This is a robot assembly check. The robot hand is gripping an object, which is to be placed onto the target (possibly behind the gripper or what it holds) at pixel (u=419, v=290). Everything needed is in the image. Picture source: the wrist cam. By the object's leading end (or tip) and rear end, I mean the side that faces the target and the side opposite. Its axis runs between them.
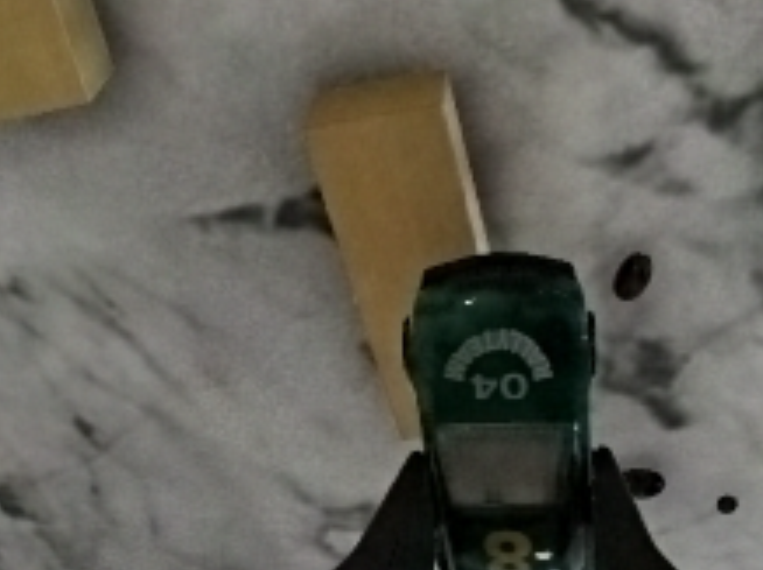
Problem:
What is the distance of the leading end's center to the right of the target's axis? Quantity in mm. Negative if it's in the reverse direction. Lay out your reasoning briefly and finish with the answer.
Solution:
Leading end at (509, 415), target at (419, 290)
Gap along the axis ≈ 36.2 mm
Pushed straight on, it lands at (509, 283)
Its miss has a component of 89.5 px to the right
Scale that way ≈ 5.4 px/mm
Offset = 89.5 / 5.4 = 16.6 mm
Final answer: 16.6

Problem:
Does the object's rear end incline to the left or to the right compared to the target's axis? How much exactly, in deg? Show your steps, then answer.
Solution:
Leading end at (509, 415)
10 mm back along its center line: (507, 459)
If it were straight, that would be at (508, 459)
The difference has a component of 1.1 px to the left
At about 6.58 px/mm, that's 1.1 / 6.58 = 0.2 mm
Its rear end leans asin(0.2 / 10) = 1° that way, so its leading end points to the right
Final answer: left, 1°

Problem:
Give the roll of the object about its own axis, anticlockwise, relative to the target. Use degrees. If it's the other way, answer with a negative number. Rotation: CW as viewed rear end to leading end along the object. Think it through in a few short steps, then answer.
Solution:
Across its leading end, its midline runs from (421, 419) to (597, 411)
Matched to the target, that would run from (423, 426) to (596, 404)
So it's rolled about 6° clockwise
Final answer: -6

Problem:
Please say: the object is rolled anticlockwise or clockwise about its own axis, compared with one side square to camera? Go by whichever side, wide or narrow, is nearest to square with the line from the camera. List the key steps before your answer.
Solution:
Across its leading end, its midline runs from (421, 419) to (597, 411)
Square to the camera, that would run from (421, 413) to (597, 417)
So it's rolled about 5° anticlockwise
Final answer: anticlockwise
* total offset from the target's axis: 16.8 mm
